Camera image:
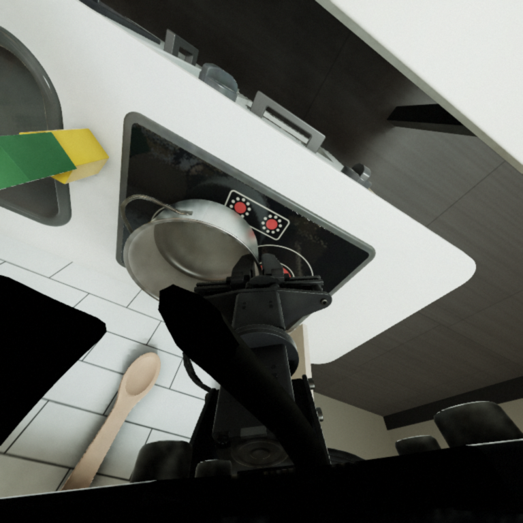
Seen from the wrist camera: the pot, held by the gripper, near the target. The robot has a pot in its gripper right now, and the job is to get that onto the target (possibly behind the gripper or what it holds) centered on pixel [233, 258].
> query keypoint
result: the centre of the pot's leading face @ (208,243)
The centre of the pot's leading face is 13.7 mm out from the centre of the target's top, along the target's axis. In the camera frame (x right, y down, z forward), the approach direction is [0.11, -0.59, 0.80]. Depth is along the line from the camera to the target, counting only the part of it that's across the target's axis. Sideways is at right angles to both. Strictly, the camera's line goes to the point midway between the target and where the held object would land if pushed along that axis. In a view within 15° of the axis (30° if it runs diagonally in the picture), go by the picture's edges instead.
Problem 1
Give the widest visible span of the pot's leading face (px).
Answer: 93 px
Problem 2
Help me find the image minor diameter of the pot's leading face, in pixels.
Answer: 69 px
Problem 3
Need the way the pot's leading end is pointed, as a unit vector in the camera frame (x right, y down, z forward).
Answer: [0.03, -0.67, 0.74]
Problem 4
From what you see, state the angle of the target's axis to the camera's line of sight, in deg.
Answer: 39 degrees
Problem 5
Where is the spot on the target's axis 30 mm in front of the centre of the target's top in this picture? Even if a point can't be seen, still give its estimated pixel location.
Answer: (227,274)
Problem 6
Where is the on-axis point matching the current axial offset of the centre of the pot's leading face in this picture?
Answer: (230,265)
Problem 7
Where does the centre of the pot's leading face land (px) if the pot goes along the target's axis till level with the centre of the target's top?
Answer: (212,237)
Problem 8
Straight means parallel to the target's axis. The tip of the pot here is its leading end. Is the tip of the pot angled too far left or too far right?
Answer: Too far left
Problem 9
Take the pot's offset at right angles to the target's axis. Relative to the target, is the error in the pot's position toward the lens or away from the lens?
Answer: Toward the lens
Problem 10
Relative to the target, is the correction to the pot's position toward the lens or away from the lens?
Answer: Away from the lens
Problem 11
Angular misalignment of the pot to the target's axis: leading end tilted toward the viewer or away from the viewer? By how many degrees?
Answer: toward, 3 degrees
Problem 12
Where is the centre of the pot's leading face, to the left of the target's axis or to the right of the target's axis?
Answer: left
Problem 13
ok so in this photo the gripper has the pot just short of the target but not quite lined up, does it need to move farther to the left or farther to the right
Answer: farther to the right
